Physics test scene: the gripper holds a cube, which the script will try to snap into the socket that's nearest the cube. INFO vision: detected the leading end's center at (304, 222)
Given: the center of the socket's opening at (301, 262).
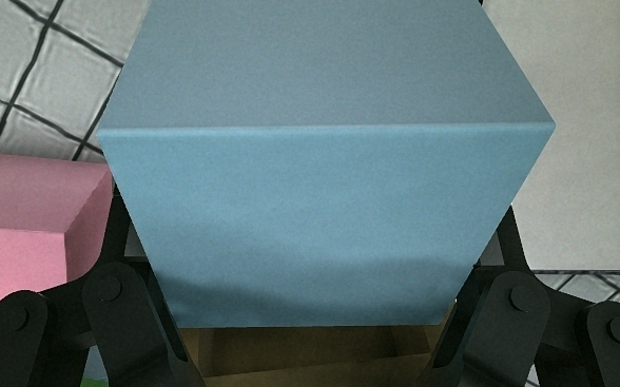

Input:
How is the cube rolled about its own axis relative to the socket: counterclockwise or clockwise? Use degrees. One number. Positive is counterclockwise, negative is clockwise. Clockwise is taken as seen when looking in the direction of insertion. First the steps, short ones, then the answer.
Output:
Across its leading end, its midline runs from (195, 223) to (414, 221)
Matched to the socket, that would run from (194, 232) to (412, 213)
So it's rolled about 6° clockwise
Answer: -6
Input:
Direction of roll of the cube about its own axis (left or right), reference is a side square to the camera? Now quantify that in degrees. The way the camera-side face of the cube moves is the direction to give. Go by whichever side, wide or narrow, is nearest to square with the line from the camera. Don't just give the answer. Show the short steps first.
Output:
Across its leading end, its midline runs from (195, 223) to (414, 221)
Square to the camera, that would run from (196, 218) to (415, 226)
So it's rolled about 3° right
Answer: 3° right
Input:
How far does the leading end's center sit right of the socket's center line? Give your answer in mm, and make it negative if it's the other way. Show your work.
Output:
Leading end at (304, 222), socket at (301, 262)
Gap along the axis ≈ 31.0 mm
Pushed straight in, it lands at (301, 270)
Its miss has a component of 0.5 px right
Scale that way ≈ 2.66 px/mm
Offset = 0.5 / 2.66 = 0.2 mm
Answer: 0.2
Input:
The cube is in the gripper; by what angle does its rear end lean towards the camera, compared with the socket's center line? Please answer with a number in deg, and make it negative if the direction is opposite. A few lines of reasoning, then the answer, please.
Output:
If it were straight, the cube would be seen about 35° from end-on
It's seen about 37° from end-on
Its rear end leans 37 - 35 = 2° farther from the camera, so its leading end points closer to the camera
Answer: -2
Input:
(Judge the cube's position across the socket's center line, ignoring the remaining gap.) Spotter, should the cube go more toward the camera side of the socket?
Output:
No
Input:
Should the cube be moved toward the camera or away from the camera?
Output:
away from the camera
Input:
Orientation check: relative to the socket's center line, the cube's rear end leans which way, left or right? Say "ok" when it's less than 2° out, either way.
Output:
ok
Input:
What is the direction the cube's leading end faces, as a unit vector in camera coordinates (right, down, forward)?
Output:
[0.02, 0.68, 0.73]
